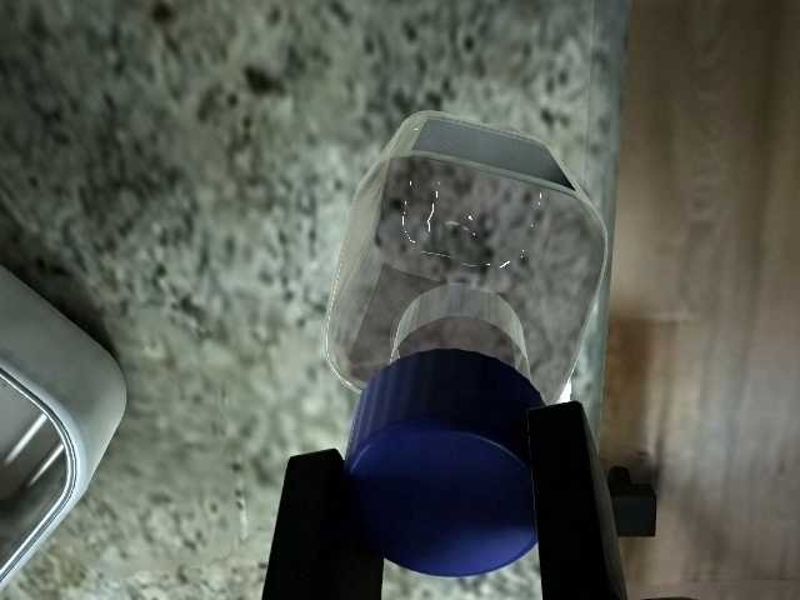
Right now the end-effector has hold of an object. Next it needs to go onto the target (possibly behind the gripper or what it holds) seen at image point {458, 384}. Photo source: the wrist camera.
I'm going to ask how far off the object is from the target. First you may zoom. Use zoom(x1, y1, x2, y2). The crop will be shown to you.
zoom(250, 200, 610, 560)
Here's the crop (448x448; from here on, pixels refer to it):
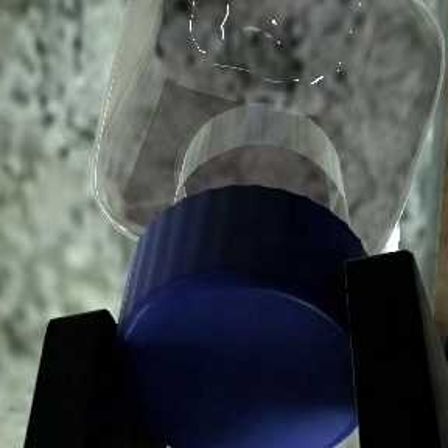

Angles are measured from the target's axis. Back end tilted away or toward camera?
away

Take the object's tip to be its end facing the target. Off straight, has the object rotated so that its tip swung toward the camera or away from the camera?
Toward the camera

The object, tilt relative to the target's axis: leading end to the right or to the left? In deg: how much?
1 degree right

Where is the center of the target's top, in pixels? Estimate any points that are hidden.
[258, 229]

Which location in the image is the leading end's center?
[250, 287]

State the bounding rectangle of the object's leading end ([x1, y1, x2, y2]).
[128, 184, 375, 379]

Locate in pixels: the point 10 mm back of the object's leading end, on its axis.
[246, 341]

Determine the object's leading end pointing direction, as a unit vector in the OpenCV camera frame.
[0.10, -0.49, 0.86]

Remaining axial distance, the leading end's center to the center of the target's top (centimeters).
1.89 cm

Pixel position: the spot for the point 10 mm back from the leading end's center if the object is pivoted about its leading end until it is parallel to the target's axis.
[248, 326]

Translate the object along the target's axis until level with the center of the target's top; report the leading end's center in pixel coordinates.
[253, 228]
